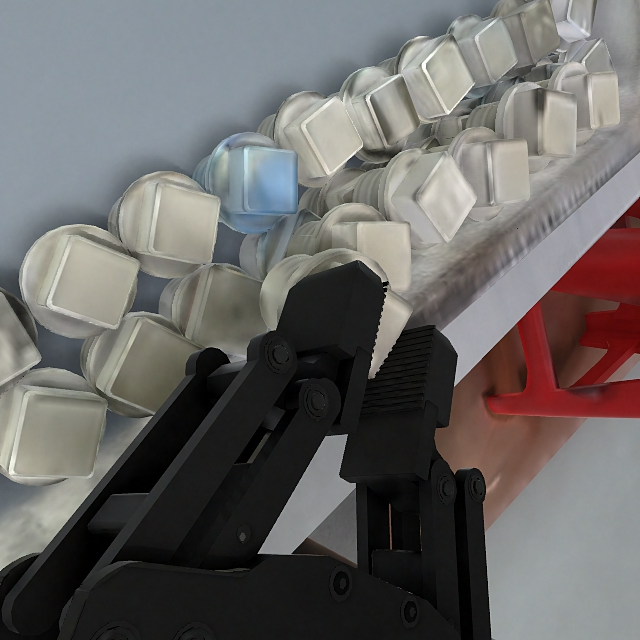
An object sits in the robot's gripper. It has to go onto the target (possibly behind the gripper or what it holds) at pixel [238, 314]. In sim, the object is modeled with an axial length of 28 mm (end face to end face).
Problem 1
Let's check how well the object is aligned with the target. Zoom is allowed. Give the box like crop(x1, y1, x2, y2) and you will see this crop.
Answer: crop(140, 180, 370, 410)
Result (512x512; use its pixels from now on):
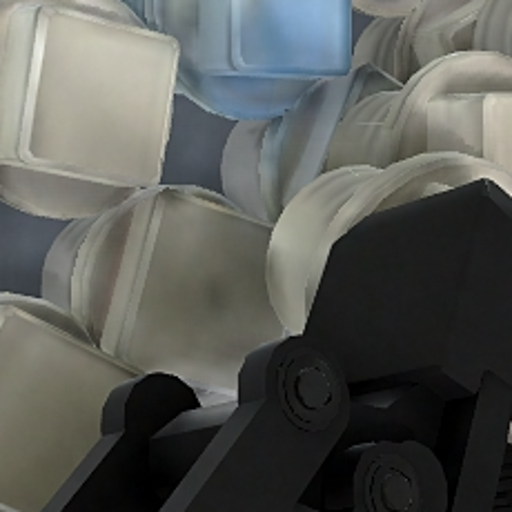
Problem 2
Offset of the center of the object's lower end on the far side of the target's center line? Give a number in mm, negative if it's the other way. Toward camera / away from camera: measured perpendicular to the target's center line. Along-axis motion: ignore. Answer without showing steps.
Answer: 1
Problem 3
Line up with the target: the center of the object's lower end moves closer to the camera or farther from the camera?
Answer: closer
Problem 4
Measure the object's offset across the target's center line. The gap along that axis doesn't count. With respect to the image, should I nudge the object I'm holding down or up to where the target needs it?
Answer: down
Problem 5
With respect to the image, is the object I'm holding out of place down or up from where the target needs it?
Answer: up
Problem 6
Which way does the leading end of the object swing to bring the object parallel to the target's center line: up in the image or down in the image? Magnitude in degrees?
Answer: 11 deg down
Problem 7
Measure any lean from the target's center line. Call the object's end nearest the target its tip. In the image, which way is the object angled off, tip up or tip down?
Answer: Tip up
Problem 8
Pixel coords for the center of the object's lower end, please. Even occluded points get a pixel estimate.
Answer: [345, 257]
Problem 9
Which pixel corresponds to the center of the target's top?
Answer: [219, 298]
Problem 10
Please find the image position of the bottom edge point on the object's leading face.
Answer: [327, 349]
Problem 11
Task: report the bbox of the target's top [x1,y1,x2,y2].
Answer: [116, 183, 314, 406]
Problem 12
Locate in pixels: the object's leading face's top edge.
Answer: [364, 163]
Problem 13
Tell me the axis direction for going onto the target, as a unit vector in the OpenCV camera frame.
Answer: [-0.60, -0.07, 0.79]
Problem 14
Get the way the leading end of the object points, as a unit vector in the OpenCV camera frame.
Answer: [-0.53, -0.25, 0.81]
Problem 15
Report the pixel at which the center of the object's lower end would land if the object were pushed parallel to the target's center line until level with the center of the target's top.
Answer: [235, 249]
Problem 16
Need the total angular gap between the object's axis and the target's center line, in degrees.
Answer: 11
